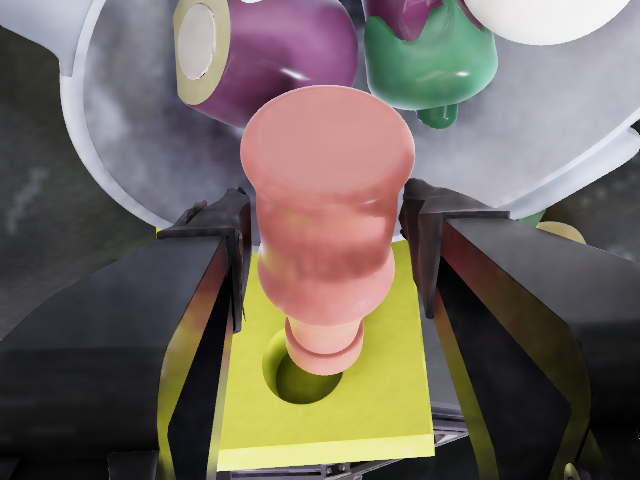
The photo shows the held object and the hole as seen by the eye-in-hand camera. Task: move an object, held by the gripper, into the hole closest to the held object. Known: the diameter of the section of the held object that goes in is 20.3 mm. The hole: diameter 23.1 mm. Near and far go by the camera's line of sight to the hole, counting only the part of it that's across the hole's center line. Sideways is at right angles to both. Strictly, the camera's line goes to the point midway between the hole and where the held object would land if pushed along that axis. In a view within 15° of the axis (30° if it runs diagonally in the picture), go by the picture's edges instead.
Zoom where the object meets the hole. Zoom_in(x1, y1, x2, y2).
zoom_in(140, 130, 470, 460)
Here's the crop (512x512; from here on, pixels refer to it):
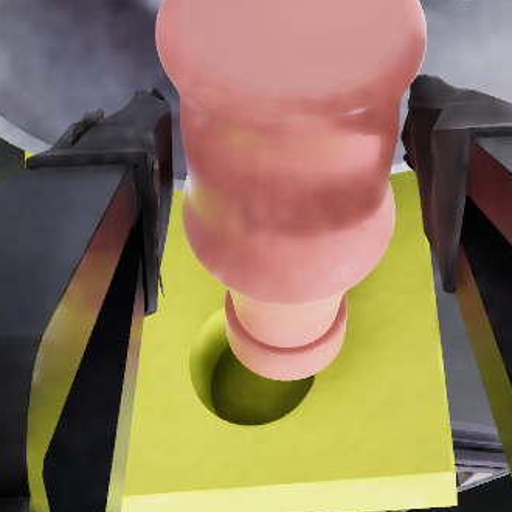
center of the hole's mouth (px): (253, 360)
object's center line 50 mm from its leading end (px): (288, 146)
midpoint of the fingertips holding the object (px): (283, 99)
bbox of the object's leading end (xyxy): [226, 279, 344, 383]
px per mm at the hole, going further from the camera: 5.4
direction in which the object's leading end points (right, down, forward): [0.00, 0.61, 0.79]
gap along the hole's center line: 7.0 mm
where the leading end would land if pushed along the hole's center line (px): (291, 341)
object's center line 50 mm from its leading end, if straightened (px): (229, 219)
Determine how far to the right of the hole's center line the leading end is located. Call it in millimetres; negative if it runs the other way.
7.6
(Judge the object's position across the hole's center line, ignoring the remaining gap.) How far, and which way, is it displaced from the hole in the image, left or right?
7.6 mm right
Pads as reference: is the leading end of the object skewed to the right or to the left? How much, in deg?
right, 1 degree
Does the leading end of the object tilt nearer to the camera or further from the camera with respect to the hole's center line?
nearer
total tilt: 15 degrees
